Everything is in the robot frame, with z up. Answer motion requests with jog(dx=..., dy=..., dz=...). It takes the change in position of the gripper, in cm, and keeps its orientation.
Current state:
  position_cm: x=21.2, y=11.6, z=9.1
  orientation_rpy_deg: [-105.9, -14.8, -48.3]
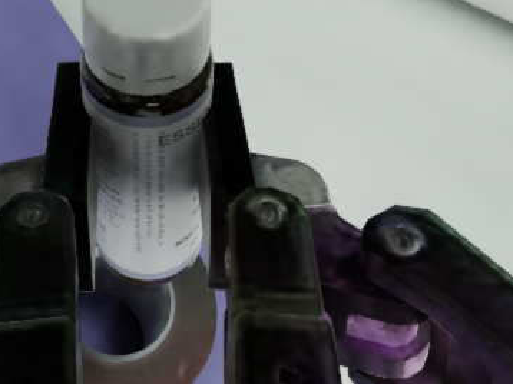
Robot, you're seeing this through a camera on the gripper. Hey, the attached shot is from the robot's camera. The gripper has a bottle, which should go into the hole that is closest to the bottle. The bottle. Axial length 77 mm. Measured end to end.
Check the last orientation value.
[-105.9, -14.8, -48.3]
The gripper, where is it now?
x=21.2, y=11.6, z=9.1
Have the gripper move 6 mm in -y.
jog(dx=0.0, dy=-0.6, dz=0.0)
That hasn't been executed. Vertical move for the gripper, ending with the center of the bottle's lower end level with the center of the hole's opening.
jog(dx=0.0, dy=0.0, dz=-2.8)
